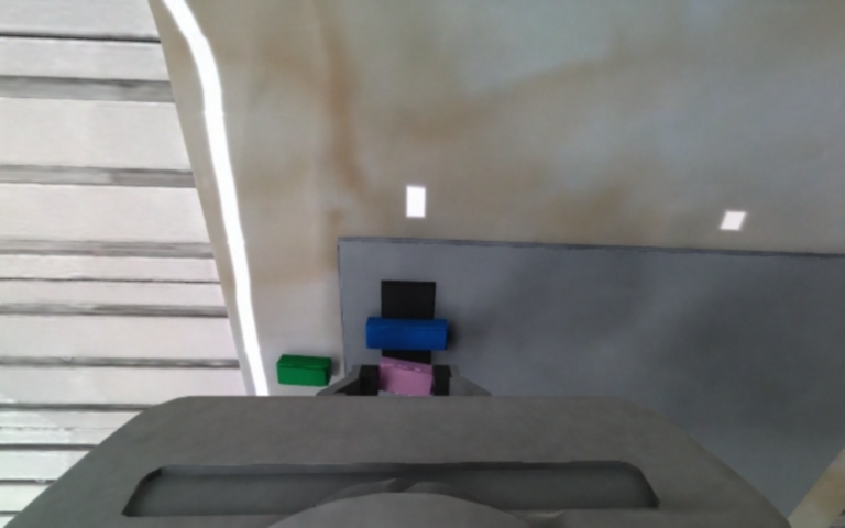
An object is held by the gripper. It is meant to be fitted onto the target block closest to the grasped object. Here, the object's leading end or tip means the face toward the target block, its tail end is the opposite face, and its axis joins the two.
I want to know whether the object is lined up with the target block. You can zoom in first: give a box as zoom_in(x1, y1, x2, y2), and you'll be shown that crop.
zoom_in(330, 280, 470, 420)
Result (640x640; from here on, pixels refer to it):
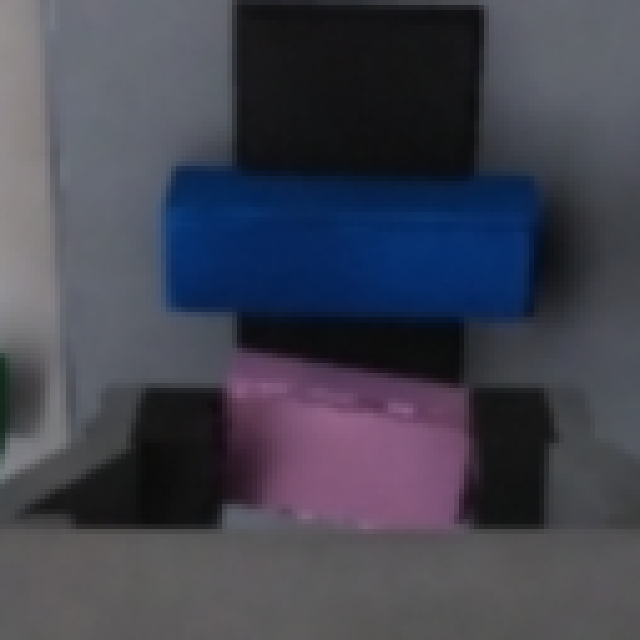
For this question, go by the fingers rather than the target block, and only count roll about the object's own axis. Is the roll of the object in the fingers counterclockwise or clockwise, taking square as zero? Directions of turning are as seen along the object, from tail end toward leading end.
Clockwise
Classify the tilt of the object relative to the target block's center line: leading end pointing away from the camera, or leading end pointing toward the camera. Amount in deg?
20° away
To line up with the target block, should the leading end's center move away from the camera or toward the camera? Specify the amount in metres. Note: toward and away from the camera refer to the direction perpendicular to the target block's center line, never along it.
0.0214 m toward
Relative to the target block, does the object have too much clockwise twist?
Yes.
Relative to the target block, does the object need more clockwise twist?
No.
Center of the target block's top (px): (351, 273)
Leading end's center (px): (346, 429)
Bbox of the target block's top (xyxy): [168, 221, 535, 323]
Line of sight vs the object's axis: 21°
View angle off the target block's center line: 36°
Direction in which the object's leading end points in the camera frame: [-0.04, -0.03, 1.00]
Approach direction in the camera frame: [-0.02, -0.37, 0.93]
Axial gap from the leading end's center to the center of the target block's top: 0.0040 m
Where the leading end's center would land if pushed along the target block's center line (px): (347, 408)
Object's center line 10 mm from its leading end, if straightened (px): (343, 486)
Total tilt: 20°
